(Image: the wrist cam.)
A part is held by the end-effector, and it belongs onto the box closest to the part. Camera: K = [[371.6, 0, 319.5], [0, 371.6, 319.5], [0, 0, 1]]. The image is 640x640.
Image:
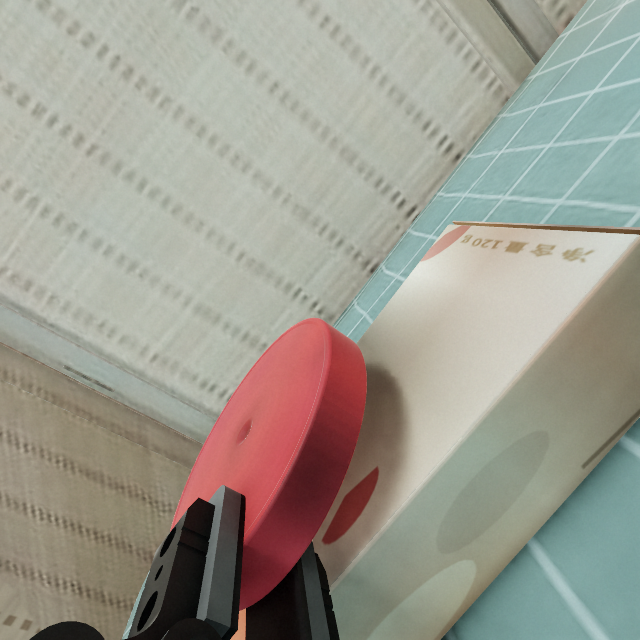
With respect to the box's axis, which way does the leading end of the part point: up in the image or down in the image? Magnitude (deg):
0°
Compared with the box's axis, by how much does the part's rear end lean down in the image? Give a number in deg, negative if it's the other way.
0
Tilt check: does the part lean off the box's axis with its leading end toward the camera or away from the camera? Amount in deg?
1° toward
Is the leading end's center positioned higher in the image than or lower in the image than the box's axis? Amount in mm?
5 mm lower
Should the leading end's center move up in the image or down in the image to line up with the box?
up
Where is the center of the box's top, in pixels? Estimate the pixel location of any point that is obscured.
[325, 457]
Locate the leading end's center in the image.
[278, 449]
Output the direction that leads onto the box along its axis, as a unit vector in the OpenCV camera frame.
[0.77, 0.54, 0.33]
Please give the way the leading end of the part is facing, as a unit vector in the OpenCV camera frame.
[0.79, 0.54, 0.30]
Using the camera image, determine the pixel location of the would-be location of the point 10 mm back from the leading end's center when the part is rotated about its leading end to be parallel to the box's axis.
[255, 437]
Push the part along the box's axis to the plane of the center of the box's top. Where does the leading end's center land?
[318, 471]
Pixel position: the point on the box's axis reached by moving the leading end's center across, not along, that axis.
[285, 436]
